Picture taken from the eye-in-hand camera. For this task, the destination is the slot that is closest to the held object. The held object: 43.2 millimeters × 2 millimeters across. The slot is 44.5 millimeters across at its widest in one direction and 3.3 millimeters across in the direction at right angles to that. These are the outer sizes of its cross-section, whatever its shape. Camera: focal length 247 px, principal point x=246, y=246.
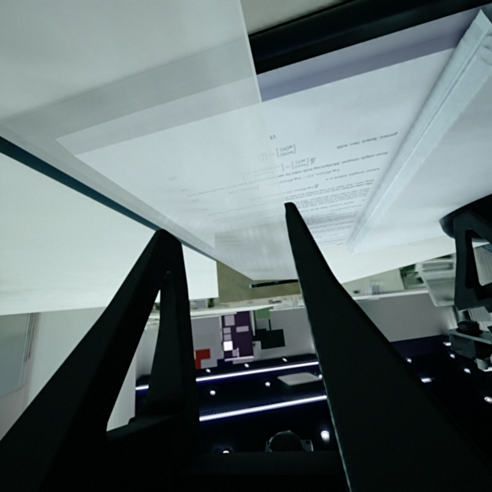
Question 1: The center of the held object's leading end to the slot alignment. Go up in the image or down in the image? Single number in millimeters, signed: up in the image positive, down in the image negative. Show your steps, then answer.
Leading end at x=275, y=278, slot at x=274, y=283
Gap along the axis ≈ 2.9 mm
Pushed straight in, it lands at x=276, y=278
Its miss has a component of 4.4 px up in the image
Scale that way ≈ 1.07 px/mm
Offset = 4.4 / 1.07 = 4.1 mm
So: -4.1
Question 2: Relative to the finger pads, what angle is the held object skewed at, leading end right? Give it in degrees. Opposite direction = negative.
0
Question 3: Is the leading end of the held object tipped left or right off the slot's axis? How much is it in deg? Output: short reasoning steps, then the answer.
Leading end at x=275, y=278
50 mm back along its center line: x=267, y=270
If it were straight, that would be at x=266, y=270
The difference has a component of 1.4 px right
At about 1.34 px/mm, that's 1.4 / 1.34 = 1.0 mm
Its back end leans asin(1.0 / 50) = 1° that way, so its leading end points left
So: 1° left
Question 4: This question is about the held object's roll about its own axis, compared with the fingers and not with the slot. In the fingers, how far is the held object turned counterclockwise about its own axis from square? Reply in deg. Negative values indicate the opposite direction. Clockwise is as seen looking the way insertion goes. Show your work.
Across its leading end, its midline runs from x=253, y=278 to x=299, y=277
Square in the fingers, that would run from x=253, y=281 to x=299, y=274
So it's rolled about 7° clockwise
So: -7
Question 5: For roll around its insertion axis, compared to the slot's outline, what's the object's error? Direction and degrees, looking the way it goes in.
Clockwise 6°
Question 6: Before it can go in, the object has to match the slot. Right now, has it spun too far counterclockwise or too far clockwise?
clockwise
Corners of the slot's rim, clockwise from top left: x=251, y=284, x=298, y=278, x=298, y=281, x=251, y=287
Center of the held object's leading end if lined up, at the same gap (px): x=274, y=282
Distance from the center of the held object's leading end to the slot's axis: 4.5 mm
